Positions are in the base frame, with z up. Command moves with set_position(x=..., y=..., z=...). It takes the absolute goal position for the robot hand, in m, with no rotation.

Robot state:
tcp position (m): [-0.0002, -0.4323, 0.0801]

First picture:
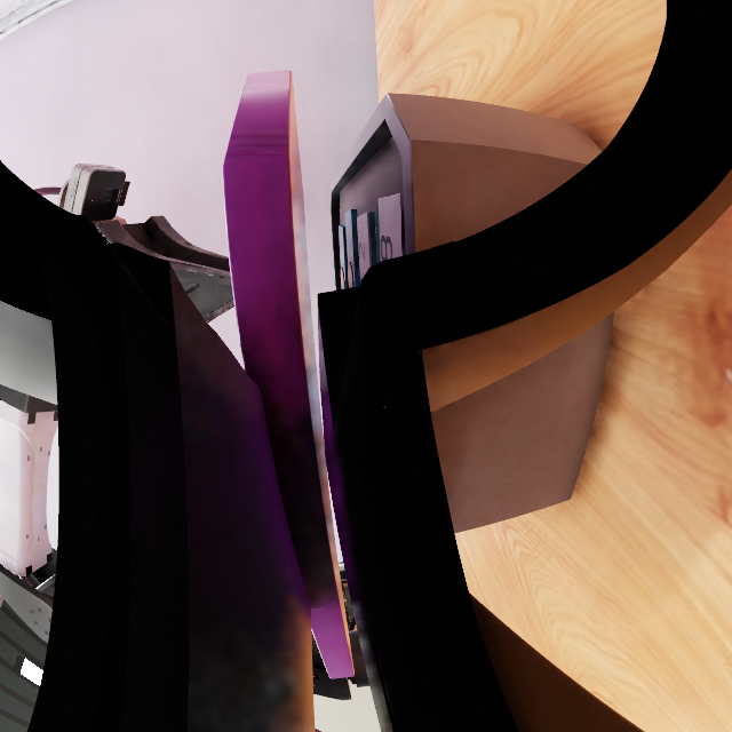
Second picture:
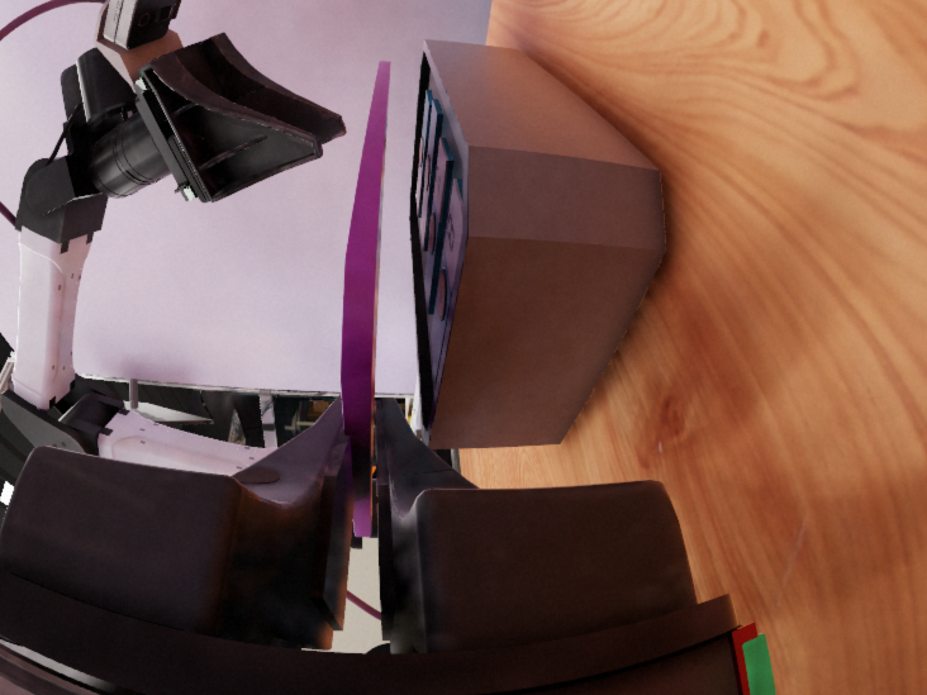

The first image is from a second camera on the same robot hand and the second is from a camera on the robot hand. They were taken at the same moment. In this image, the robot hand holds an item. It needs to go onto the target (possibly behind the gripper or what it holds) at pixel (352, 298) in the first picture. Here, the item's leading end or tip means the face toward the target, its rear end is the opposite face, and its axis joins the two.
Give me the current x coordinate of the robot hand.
-0.0002 m
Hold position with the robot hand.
set_position(x=-0.0002, y=-0.4323, z=0.0801)
